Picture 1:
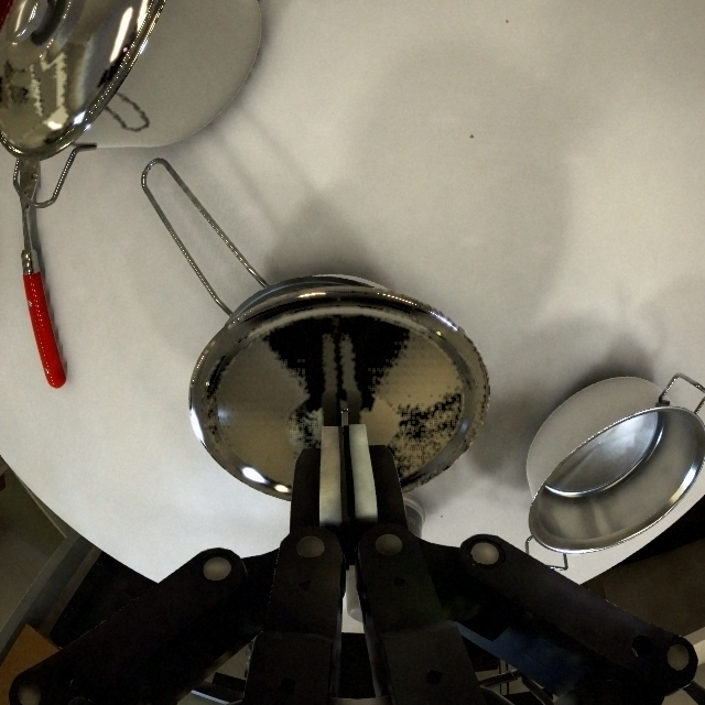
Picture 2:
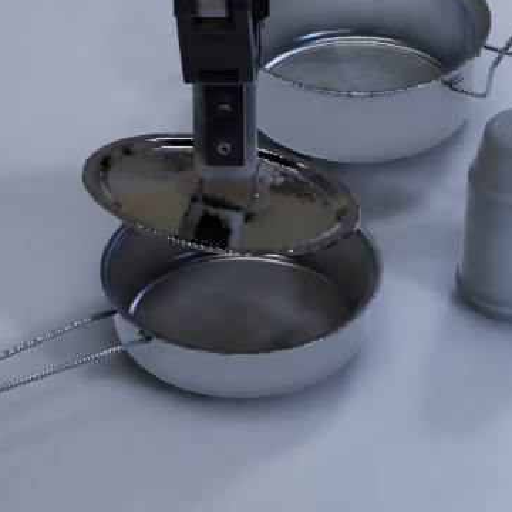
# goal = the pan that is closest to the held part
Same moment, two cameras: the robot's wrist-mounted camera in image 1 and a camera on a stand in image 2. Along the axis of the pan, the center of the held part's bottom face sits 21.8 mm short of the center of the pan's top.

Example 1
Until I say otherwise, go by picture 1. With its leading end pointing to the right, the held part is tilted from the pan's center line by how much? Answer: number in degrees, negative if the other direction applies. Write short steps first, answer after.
Leading end at (350, 424)
10 mm back along its center line: (352, 447)
If it were straight, that would be at (345, 444)
The difference has a component of 8.2 px to the right
At about 3.25 px/mm, that's 8.2 / 3.25 = 2.5 mm
Its back end leans asin(2.5 / 10) = 14° that way, so its leading end points to the left
So: -14
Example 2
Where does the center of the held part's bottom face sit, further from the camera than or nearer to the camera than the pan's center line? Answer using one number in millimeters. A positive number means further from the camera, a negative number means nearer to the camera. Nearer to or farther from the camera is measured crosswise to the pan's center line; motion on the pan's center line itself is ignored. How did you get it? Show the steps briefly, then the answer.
Picture 1: leading end at (350, 424), pan at (327, 400)
Picture 2: leading end at (224, 195), pan at (241, 267)
Let g be the gap along the axis, d the offset away from picture 1's camera, and s the offset to the right in picture 1
s ≈ 10.5 mm
In picture 1 it looks 4.6 mm out along the axis: 0.6 g + 0.8 d - 0.05 s = 4.6
In picture 2 it looks 25.4 mm out along the axis: 0.8 g - 0.2 d + 0.57 s = 25.4
Solving: g = 21.8 mm, d = -9.9 mm
So: -9.9
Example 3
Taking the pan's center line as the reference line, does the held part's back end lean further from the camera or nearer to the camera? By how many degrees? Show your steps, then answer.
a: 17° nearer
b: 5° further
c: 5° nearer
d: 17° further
Leading end at (350, 424)
10 mm back along its center line: (352, 447)
If it were straight, that would be at (345, 444)
The difference has a component of 2.0 px further from the camera
At about 2.38 px/mm, that's 2.0 / 2.38 = 0.8 mm
Its back end leans asin(0.8 / 10) = 5° that way, so its leading end points nearer to the camera
So: b
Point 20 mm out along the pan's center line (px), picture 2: (241, 221)
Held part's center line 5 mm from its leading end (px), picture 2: (226, 182)
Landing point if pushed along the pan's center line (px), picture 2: (224, 244)
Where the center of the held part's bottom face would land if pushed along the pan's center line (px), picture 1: (360, 389)
